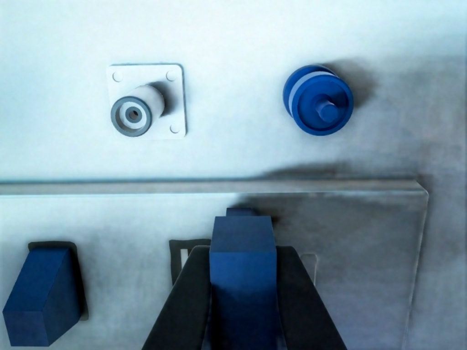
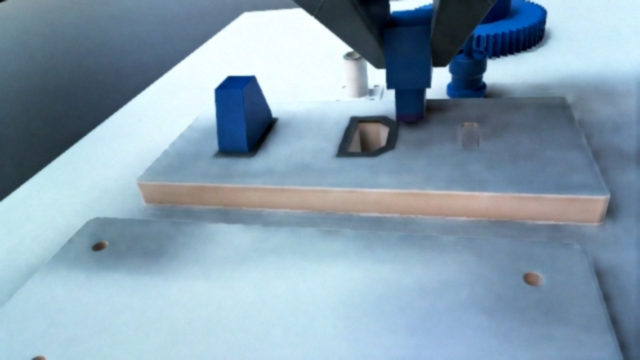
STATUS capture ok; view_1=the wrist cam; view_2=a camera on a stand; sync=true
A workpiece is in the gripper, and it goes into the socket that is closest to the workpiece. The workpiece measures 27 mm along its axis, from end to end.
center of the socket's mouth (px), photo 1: (201, 280)
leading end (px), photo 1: (243, 239)
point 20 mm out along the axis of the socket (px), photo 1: (193, 336)
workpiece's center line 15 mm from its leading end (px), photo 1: (243, 271)
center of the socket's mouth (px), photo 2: (370, 135)
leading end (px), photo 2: (411, 110)
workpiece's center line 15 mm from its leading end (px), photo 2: (411, 60)
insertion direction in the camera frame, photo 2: [0.13, 0.82, 0.55]
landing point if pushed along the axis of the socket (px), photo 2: (411, 114)
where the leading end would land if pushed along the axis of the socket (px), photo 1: (243, 236)
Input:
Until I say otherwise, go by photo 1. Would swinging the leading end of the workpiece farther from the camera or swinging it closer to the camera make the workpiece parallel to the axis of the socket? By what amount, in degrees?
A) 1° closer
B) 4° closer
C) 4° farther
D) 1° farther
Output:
B
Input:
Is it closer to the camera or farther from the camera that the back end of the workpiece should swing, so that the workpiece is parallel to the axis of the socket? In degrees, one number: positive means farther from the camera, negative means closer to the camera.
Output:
4
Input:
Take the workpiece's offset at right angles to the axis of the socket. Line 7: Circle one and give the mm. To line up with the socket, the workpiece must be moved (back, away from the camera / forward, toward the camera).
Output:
Back, away from the camera, 13.6 mm
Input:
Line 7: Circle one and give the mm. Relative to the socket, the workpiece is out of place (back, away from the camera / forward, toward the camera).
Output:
Forward, toward the camera, 13.6 mm
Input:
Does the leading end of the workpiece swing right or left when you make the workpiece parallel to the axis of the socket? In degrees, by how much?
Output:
1° left
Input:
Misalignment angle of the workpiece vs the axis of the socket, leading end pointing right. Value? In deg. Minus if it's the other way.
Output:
1
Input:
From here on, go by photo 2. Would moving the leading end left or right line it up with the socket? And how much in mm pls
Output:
12.3 mm left
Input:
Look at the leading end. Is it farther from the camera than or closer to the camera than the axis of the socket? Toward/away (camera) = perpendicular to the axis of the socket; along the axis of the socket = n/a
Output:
farther
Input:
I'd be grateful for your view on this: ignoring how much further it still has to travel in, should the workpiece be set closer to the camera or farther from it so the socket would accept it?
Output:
closer
